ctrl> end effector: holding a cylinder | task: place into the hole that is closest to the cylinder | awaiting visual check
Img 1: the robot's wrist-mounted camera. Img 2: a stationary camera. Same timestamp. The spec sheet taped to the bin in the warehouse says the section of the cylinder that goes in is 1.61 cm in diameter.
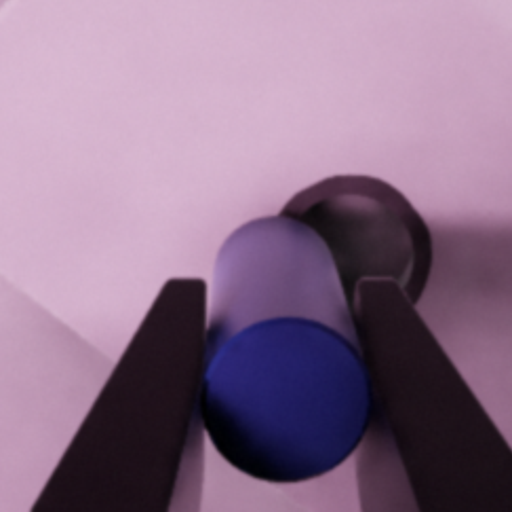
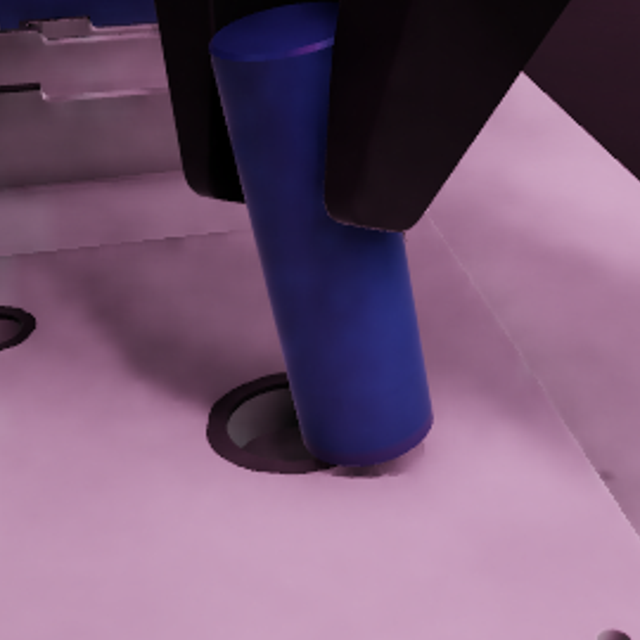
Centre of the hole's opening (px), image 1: [349, 257]
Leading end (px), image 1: [274, 275]
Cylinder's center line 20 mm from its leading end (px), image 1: [278, 315]
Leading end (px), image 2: [368, 427]
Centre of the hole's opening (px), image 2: [294, 419]
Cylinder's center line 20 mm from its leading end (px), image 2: [338, 285]
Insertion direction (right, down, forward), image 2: [0.01, 0.85, 0.53]
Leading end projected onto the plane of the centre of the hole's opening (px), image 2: [368, 438]
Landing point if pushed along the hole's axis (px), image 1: [275, 271]

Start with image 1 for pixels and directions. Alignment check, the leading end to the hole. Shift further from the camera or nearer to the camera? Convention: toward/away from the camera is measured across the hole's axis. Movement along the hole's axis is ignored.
Nearer

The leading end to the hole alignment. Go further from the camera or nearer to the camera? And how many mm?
4.0 mm nearer

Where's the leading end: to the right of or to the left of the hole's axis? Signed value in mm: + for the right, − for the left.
-9.3

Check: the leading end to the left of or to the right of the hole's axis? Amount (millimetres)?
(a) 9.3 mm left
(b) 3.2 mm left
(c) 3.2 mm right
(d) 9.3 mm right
a

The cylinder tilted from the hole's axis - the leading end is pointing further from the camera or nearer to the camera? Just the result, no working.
Further
